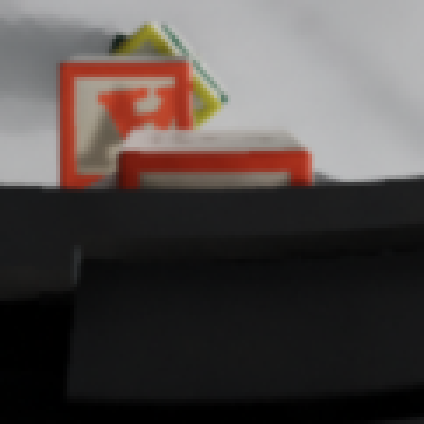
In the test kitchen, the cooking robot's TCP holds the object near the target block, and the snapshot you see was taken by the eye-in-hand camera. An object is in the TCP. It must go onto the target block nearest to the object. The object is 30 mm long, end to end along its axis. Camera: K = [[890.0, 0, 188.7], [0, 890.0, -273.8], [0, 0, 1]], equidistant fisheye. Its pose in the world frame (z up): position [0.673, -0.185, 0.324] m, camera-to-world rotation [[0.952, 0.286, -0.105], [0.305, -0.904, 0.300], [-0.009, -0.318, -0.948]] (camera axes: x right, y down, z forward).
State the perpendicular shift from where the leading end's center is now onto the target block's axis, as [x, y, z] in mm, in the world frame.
[-20.7, 4.7, 0.0]

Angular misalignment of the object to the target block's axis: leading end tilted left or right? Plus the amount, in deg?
Can't tell exactly from this view: probably between 36 deg left and 6 deg right. A closer look or another angle would help.

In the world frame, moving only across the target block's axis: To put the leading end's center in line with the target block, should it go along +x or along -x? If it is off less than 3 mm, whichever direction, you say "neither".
-x

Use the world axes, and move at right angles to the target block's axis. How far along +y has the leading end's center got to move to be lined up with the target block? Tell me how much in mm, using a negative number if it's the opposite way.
4.7

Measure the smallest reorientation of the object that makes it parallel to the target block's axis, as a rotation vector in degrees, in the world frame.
[1, 0, 0]

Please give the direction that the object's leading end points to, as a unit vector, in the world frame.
[-0.01, -0.01, -1.00]

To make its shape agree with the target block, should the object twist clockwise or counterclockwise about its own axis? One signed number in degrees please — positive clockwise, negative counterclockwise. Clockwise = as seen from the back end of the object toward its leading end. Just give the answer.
-1

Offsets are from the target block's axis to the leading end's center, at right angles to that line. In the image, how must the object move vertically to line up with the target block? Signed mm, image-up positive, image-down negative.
+10.8 mm

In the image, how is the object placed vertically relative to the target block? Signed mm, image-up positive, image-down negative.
-10.8 mm

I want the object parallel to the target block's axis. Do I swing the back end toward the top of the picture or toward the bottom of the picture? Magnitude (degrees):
Hard to tell from this view: probably between 6 deg up and 36 deg down. I'd look again from closer, or from another side.
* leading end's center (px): (210,205)
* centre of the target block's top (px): (125,127)
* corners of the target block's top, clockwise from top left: (57,59), (193,60), (195,192), (58,190)
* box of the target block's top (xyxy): [57, 59, 195, 192]
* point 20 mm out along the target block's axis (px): (117,139)
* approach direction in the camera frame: [0.01, 0.32, 0.95]
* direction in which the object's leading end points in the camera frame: [0.00, 0.32, 0.95]

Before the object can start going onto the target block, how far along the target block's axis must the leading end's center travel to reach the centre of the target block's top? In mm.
Can't tell exactly from nearly end-on: probably 19 to 40 mm. A look from the side would help.
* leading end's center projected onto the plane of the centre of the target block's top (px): (208,174)
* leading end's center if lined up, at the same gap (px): (111,149)
